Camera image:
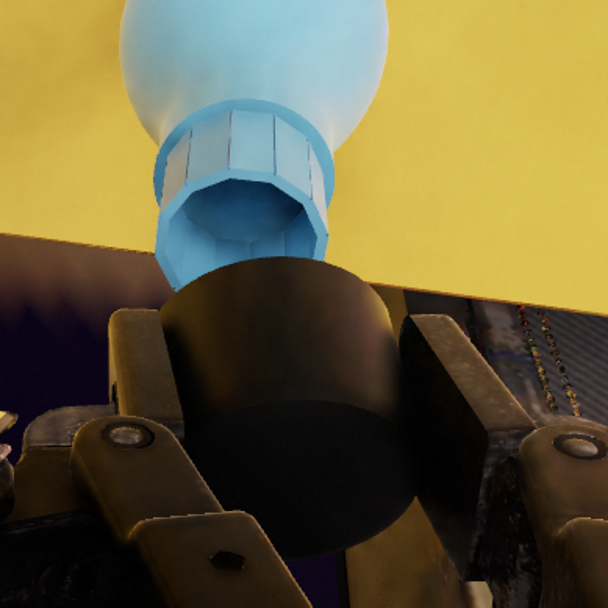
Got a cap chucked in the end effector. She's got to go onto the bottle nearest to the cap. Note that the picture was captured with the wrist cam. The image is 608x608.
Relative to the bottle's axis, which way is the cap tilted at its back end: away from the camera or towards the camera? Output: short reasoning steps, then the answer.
Leading end at [266, 347]
20 mm back along its center line: [284, 449]
If it were straight, that would be at [267, 430]
The difference has a component of 19.8 px away from the camera
At about 5.51 px/mm, that's 19.8 / 5.51 = 3.6 mm
Its back end leans asin(3.6 / 20) = 10° that way, so its leading end points towards the camera
So: Away
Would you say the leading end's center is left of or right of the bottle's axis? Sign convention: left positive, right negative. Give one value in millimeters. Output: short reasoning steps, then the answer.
Leading end at [266, 347], bottle at [240, 245]
Gap along the axis ≈ 38.9 mm
Pushed straight on, it lands at [265, 222]
Its miss has a component of 25.5 px right
Scale that way ≈ 5.53 px/mm
Offset = 25.5 / 5.53 = 4.6 mm
So: -4.6
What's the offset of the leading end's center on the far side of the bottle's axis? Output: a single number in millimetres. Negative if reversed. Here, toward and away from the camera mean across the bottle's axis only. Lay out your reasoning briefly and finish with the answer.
Leading end at [266, 347], bottle at [240, 245]
Gap along the axis ≈ 38.9 mm
Pushed straight on, it lands at [265, 222]
Its miss has a component of 23.2 px towards the camera
Scale that way ≈ 4.73 px/mm
Offset = 23.2 / 4.73 = 4.9 mm
So: -4.9
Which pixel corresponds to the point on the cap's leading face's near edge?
[271, 255]
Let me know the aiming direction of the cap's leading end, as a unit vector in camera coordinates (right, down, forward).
[0.01, -0.68, 0.73]
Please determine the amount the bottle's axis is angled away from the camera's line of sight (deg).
31 degrees
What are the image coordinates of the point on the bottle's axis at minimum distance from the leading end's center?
[236, 372]
